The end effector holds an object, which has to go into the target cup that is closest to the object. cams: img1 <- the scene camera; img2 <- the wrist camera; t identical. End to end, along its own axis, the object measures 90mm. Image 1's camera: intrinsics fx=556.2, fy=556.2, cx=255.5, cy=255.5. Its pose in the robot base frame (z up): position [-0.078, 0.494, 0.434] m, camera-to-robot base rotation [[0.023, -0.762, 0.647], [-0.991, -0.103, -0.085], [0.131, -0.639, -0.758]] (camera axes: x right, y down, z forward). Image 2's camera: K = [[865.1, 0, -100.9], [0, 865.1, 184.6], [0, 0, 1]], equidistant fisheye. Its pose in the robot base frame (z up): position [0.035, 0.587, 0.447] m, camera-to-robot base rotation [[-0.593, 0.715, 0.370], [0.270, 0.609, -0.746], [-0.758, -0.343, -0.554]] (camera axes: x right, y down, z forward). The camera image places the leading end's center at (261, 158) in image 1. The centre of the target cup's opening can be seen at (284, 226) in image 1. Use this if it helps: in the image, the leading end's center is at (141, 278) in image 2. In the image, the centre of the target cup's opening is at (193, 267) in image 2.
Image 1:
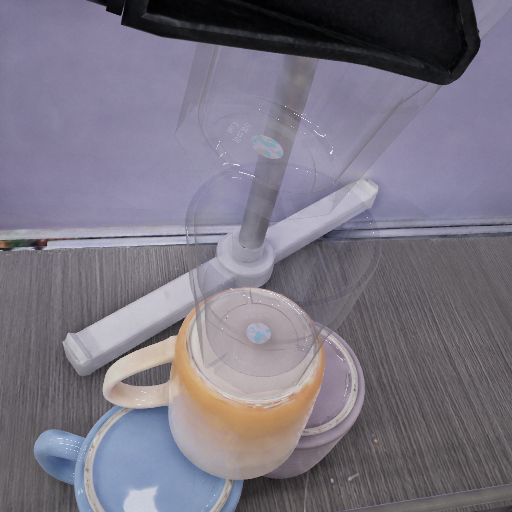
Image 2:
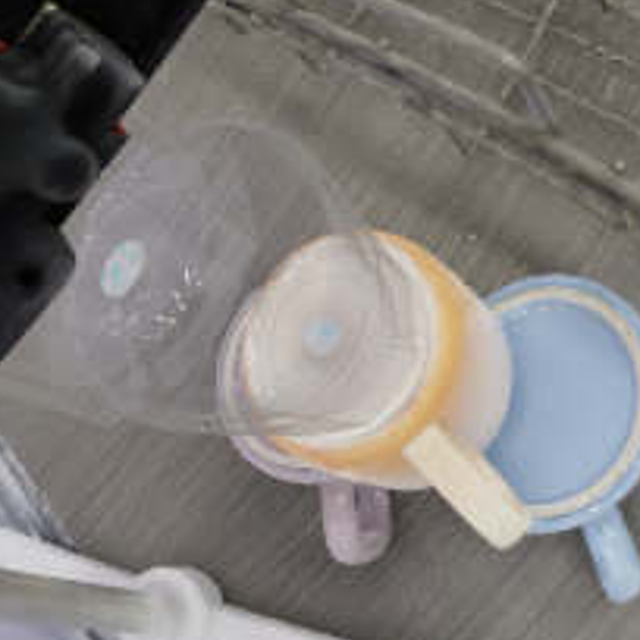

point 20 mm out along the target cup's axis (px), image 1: (293, 191)
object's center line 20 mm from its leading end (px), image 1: (283, 115)
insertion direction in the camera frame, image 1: [-0.13, 0.64, 0.76]
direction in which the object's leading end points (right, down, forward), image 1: [-0.38, 0.63, 0.67]
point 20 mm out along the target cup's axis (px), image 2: (150, 244)
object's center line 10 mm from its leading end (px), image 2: (108, 260)
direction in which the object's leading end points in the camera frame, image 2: [0.83, 0.45, 0.32]
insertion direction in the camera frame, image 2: [0.76, 0.34, 0.55]
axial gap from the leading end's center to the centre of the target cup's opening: 3.26 cm
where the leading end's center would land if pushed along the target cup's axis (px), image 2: (215, 314)
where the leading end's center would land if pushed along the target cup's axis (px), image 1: (250, 218)
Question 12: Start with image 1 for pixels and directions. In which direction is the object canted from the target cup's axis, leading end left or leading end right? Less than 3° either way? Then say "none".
left
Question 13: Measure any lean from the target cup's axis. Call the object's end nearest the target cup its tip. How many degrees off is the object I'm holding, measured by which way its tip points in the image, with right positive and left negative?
-14.4°
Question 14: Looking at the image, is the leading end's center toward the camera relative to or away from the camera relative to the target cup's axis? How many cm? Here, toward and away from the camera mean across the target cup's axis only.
0.03 cm away
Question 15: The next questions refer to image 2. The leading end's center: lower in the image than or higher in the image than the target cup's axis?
lower
